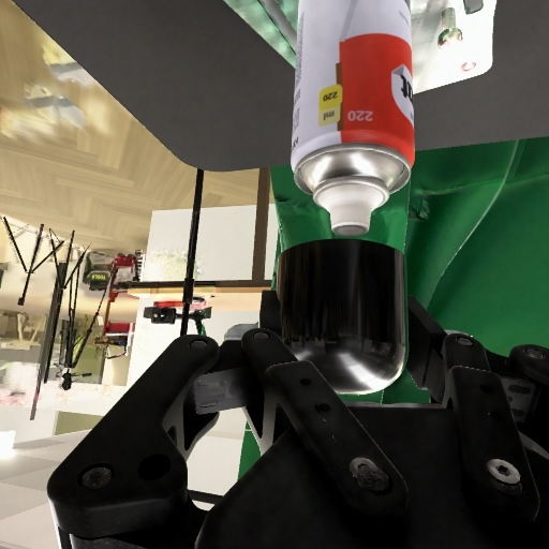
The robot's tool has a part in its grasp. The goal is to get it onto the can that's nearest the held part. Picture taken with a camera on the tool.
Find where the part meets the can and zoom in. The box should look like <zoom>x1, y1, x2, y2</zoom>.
<zoom>230, 190, 450, 410</zoom>
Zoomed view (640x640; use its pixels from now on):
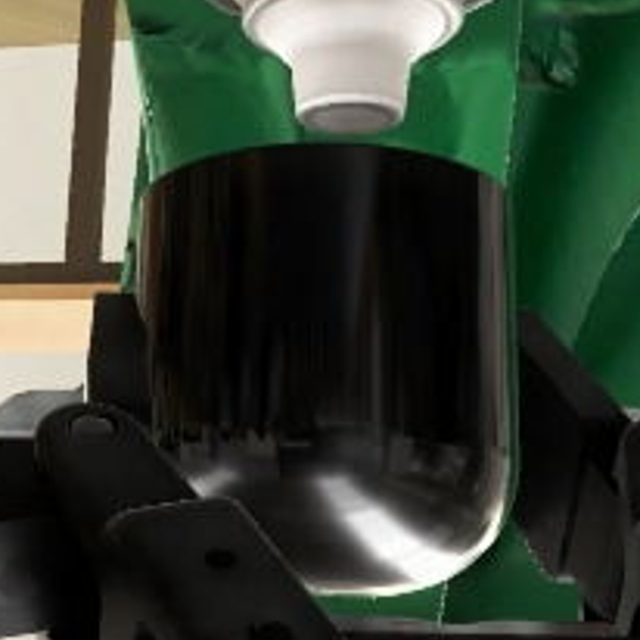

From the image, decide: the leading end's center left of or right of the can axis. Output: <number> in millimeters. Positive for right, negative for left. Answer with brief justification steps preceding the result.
Leading end at (321, 214), can at (349, 119)
Gap along the axis ≈ 13.2 mm
Pushed straight on, it lands at (322, 128)
Its miss has a component of 26.9 px left
Scale that way ≈ 6.9 px/mm
Offset = 26.9 / 6.9 = 3.9 mm
Answer: -3.9

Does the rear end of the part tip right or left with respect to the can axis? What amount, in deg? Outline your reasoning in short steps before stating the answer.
Leading end at (321, 214)
50 mm back along its center line: (317, 569)
If it were straight, that would be at (315, 569)
The difference has a component of 2.6 px right
At about 7.54 px/mm, that's 2.6 / 7.54 = 0.3 mm
Its rear end leans asin(0.3 / 50) = 0° that way
Answer: 0°

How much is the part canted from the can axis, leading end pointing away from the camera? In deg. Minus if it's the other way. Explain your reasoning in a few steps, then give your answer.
If it were straight, the part would be seen about 75° from end-on
It's seen about 70° from end-on
Its rear end leans 75 - 70 = 5° towards the camera, so its leading end points away from the camera
Answer: 5

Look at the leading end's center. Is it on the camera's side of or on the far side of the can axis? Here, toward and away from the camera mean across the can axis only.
far side
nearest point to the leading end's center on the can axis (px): (348, 208)
